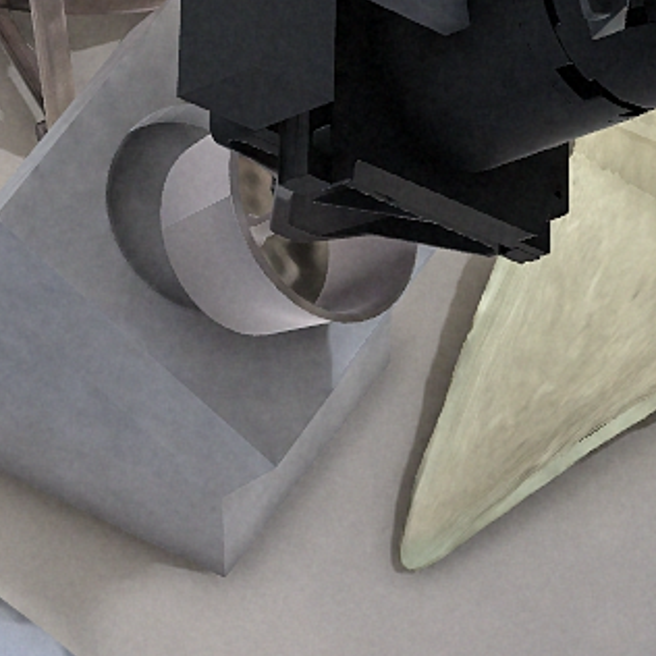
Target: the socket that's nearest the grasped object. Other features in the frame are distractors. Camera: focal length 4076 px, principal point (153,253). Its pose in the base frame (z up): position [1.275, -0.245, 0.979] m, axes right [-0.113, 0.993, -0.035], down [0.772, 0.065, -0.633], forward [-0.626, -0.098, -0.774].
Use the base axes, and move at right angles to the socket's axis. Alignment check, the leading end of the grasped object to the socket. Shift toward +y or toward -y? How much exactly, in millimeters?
-y, 1 mm
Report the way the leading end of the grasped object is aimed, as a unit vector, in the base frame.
[-0.18, -0.68, -0.71]
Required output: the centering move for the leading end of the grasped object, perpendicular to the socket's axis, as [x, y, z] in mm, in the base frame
[-13.4, -1.5, 5.3]
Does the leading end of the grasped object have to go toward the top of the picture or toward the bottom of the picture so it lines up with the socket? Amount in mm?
Up, 15 mm
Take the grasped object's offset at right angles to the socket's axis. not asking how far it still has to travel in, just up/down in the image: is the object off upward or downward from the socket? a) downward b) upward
a
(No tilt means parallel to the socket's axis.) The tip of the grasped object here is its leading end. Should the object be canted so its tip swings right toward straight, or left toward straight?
Right
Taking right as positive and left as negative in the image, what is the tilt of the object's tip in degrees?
-16.0°
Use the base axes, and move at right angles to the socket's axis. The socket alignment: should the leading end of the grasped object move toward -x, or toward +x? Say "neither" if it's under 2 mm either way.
-x
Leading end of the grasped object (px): (239,236)
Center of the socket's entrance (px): (207,208)
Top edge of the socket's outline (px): (207,104)
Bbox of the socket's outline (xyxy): [106, 103, 307, 314]
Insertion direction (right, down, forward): [-0.39, 0.28, 0.87]
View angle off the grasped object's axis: 44.6°
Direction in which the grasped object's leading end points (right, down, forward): [-0.63, 0.27, 0.73]
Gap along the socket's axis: 21 mm
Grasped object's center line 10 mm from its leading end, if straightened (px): (254,225)
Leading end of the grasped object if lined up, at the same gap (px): (238,186)
